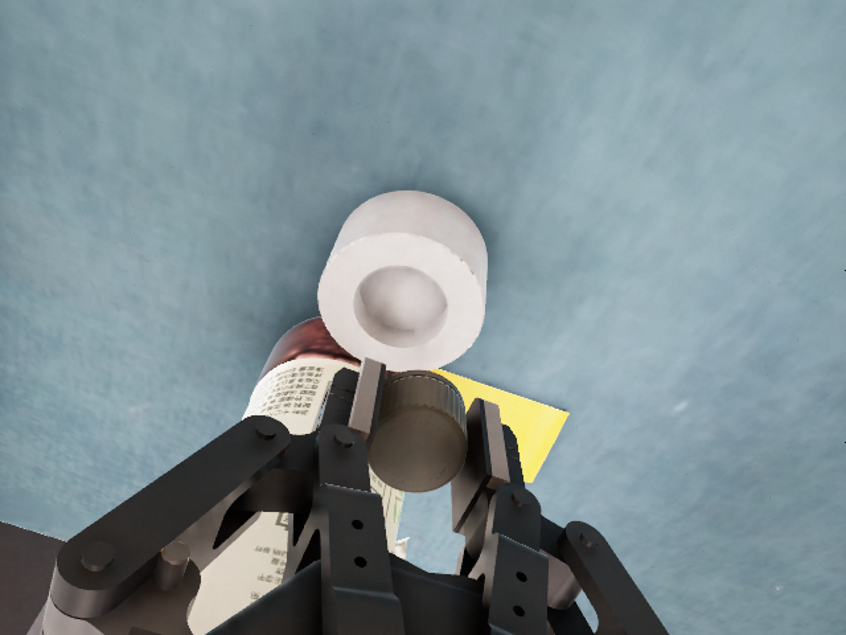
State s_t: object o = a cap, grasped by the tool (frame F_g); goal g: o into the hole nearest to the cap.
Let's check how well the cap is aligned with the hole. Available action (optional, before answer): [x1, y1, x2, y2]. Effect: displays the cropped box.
[240, 180, 610, 550]
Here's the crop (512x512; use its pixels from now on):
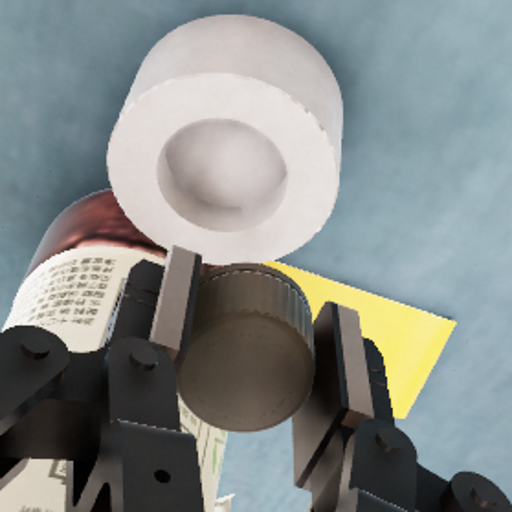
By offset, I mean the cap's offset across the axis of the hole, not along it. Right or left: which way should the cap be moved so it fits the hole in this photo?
left
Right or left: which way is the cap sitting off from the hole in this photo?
right
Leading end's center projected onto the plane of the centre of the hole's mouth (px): (259,236)
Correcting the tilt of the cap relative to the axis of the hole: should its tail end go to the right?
No
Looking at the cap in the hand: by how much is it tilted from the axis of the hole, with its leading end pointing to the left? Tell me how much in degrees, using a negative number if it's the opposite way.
3.6
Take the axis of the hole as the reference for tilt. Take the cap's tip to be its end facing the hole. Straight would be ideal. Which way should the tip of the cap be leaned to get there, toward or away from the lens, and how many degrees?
Toward the lens, 10.8°
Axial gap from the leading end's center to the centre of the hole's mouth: 31.1 mm
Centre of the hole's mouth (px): (221,177)
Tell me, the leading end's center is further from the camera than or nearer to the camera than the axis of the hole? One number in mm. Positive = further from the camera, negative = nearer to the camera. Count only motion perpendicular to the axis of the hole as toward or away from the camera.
15.4
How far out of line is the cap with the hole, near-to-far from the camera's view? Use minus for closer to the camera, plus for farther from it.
+15.4 mm
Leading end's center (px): (245,323)
